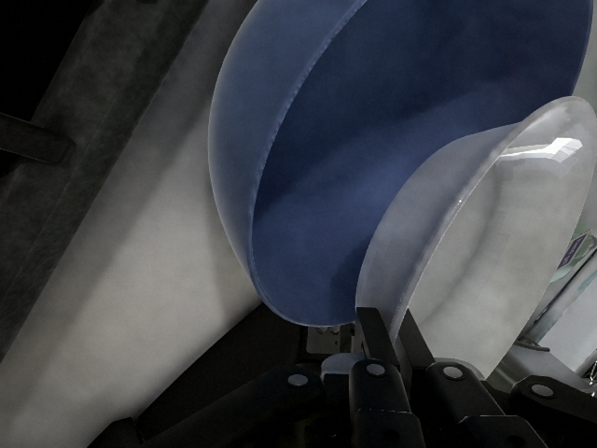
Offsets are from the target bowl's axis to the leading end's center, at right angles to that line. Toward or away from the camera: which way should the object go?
Toward the camera
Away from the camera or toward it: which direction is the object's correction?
Toward the camera.
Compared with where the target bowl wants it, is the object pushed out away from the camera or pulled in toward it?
Pushed out
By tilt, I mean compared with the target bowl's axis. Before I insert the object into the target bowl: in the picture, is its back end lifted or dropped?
Lifted
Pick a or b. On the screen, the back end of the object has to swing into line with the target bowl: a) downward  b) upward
a
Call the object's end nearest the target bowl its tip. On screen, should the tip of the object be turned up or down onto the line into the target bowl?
up
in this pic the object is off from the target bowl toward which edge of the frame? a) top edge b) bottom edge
b
